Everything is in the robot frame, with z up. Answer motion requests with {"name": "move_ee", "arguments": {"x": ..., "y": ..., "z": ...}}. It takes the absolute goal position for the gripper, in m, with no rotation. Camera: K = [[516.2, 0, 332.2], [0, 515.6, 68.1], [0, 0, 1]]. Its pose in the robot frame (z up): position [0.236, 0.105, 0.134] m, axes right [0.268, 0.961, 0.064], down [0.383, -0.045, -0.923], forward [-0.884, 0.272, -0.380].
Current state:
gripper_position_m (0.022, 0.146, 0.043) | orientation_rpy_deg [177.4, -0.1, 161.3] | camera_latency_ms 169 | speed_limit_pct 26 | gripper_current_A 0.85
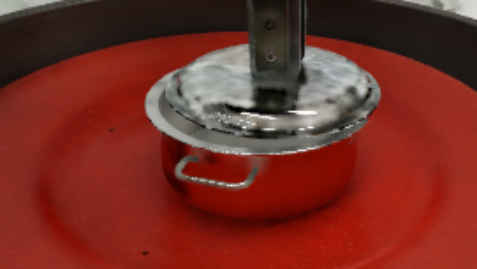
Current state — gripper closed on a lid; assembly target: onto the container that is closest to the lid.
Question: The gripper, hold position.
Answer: {"name": "move_ee", "arguments": {"x": 0.022, "y": 0.146, "z": 0.043}}
